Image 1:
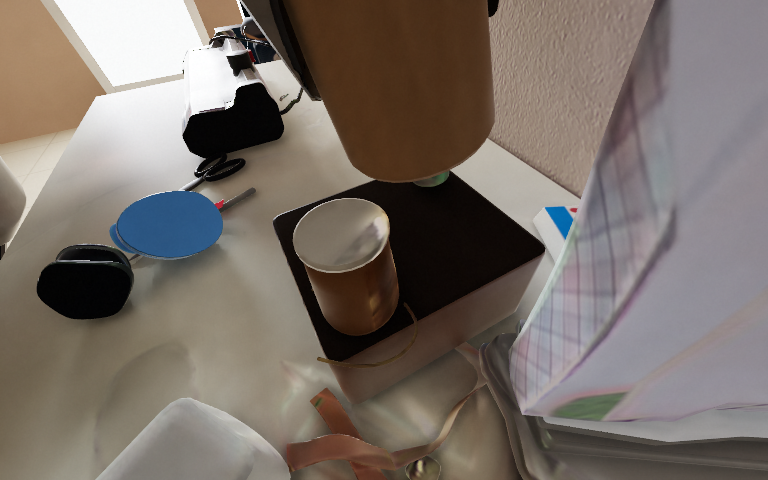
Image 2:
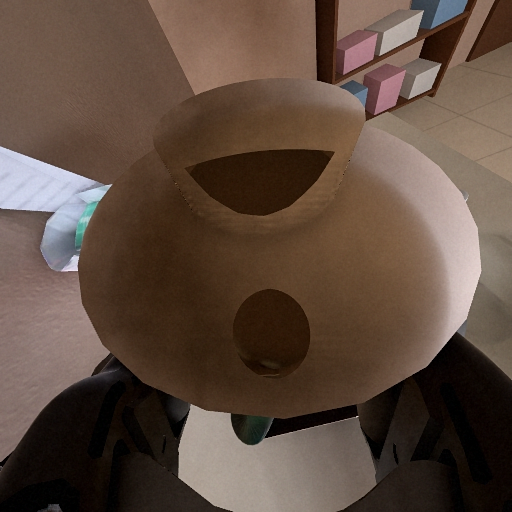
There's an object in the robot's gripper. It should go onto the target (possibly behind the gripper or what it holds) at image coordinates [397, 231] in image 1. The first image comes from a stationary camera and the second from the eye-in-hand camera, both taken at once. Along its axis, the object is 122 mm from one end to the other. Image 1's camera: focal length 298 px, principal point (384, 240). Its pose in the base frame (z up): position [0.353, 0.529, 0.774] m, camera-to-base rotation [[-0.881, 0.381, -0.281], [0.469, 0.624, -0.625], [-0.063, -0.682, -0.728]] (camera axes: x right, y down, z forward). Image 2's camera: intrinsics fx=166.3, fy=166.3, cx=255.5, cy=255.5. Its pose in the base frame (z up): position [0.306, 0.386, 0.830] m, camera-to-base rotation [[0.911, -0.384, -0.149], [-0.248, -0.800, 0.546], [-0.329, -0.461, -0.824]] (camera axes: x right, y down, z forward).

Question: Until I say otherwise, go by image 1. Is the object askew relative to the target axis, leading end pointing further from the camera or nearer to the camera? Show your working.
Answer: If it were straight, the object would be seen about 62° from end-on
It's seen about 58° from end-on
Its tail end leans 62 - 58 = 4° nearer to the camera, so its leading end points further from the camera
So: further
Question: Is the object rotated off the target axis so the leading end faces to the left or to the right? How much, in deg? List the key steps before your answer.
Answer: Leading end at (417, 134)
50 mm back along its center line: (387, 14)
If it were straight, that would be at (420, 3)
The difference has a component of 32.6 px to the left
At about 2.81 px/mm, that's 32.6 / 2.81 = 11.6 mm
Its tail end leans asin(11.6 / 50) = 13° that way, so its leading end points to the right
So: 13 deg right
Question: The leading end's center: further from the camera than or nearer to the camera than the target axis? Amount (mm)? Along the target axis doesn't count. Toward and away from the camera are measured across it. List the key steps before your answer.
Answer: Leading end at (417, 134), target at (397, 231)
Gap along the axis ≈ 78.6 mm
Pushed straight on, it lands at (415, 244)
Its miss has a component of 13.7 px nearer to the camera
Scale that way ≈ 1.05 px/mm
Offset = 13.7 / 1.05 = 13.0 mm
So: 13.0 mm nearer
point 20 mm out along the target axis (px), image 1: (396, 209)
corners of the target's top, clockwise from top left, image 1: (269, 216), (434, 156), (552, 248), (329, 368)
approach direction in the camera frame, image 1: [0.06, 0.68, 0.73]
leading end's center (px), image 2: (269, 315)
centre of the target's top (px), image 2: (296, 342)
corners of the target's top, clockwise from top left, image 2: (225, 307), (335, 265), (419, 402), (245, 444)
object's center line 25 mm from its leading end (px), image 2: (269, 307)
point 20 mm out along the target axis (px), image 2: (294, 342)
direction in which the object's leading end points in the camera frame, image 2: [0.09, 0.51, 0.86]
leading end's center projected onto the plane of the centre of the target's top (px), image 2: (287, 327)
